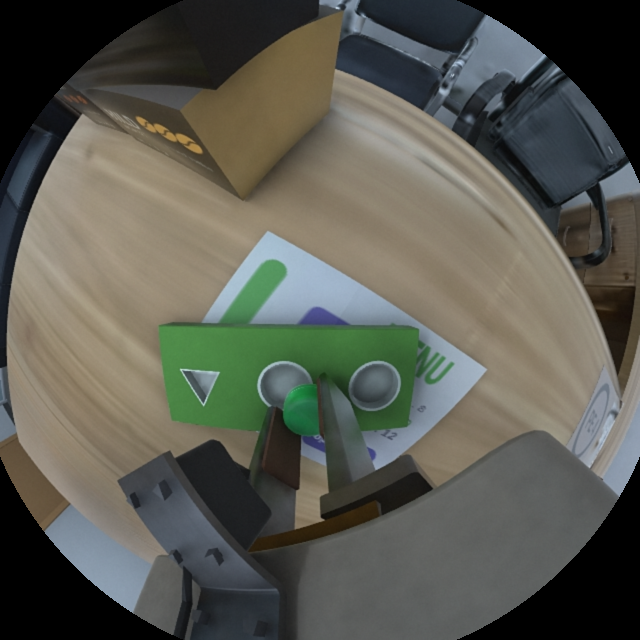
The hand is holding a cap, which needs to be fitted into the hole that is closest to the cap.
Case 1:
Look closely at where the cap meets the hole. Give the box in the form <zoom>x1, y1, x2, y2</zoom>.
<zoom>220, 320, 400, 500</zoom>
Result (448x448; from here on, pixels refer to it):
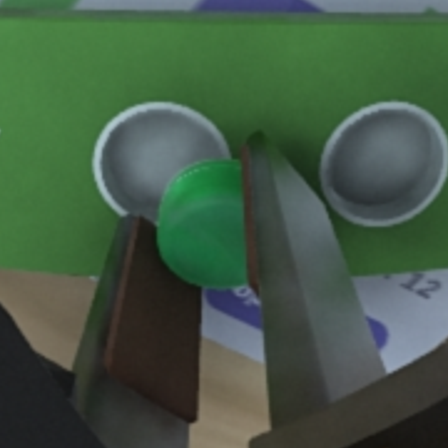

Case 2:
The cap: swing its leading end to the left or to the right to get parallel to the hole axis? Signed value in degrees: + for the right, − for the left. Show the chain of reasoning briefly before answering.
Leading end at [220, 207]
10 mm back along its center line: [221, 232]
If it were straight, that would be at [221, 226]
The difference has a component of 1.5 px to the right
At about 4.34 px/mm, that's 1.5 / 4.34 = 0.3 mm
Its back end leans asin(0.3 / 10) = 2° that way, so its leading end points to the left
Answer: 2

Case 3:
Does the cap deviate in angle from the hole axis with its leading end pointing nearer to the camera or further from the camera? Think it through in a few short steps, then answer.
If it were straight, the cap would be seen about 26° from end-on
It's seen about 36° from end-on
Its back end leans 36 - 26 = 10° further from the camera, so its leading end points nearer to the camera
Answer: nearer

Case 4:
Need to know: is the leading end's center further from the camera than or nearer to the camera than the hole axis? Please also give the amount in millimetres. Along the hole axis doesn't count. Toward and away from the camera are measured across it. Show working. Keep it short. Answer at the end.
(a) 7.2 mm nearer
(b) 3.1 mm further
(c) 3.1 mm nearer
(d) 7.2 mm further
Leading end at [220, 207], hole at [162, 169]
Gap along the axis ≈ 3.4 mm
Pushed straight in, it lands at [220, 201]
Its miss has a component of 26.0 px further from the camera
Scale that way ≈ 3.63 px/mm
Offset = 26.0 / 3.63 = 7.2 mm
Answer: d

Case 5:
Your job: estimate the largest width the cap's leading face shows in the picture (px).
119

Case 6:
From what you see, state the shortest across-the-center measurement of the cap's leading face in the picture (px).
93

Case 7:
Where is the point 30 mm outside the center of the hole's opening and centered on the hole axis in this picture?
[149, 224]

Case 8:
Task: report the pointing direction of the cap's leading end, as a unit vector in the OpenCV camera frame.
[-0.06, -0.28, 0.96]
